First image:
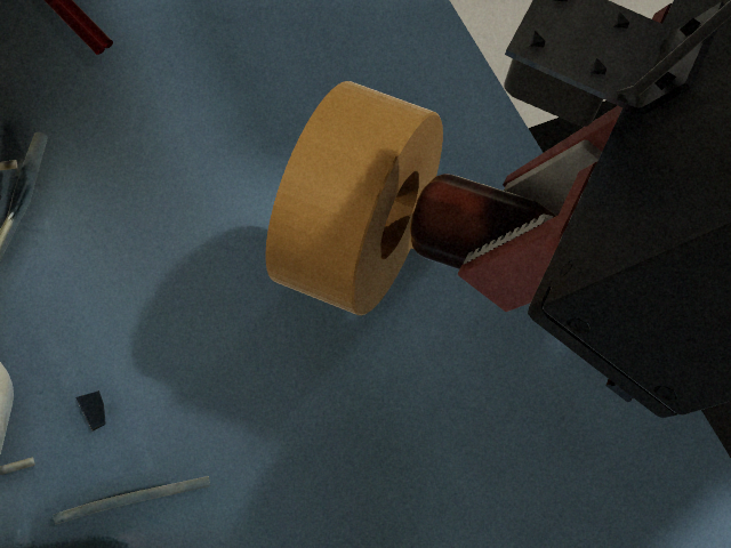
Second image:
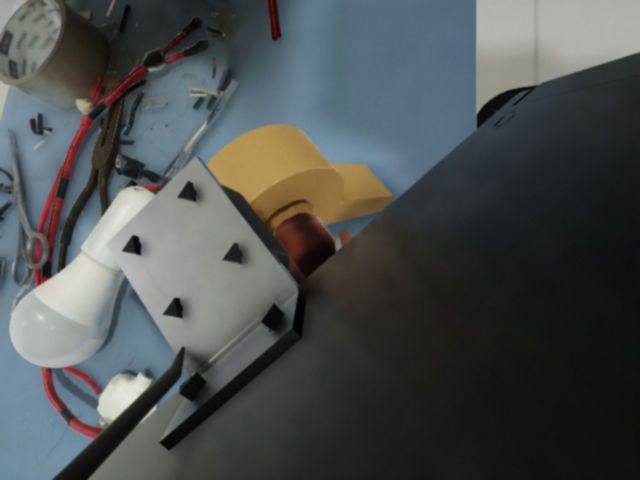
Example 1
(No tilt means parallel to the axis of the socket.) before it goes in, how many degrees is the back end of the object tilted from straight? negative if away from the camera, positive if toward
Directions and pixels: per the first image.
+4°

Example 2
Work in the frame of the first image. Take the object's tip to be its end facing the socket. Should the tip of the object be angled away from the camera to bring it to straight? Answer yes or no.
no

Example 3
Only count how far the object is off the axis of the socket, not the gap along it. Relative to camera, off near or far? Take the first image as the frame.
Near

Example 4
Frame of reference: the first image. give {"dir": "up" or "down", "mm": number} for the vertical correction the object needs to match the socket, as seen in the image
{"dir": "down", "mm": 3.6}

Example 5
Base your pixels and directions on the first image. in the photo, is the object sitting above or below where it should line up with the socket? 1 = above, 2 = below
1

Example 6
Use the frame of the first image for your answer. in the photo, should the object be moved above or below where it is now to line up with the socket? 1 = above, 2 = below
2

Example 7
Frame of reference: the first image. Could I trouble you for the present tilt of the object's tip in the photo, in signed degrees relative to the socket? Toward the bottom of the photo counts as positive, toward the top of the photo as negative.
+2°
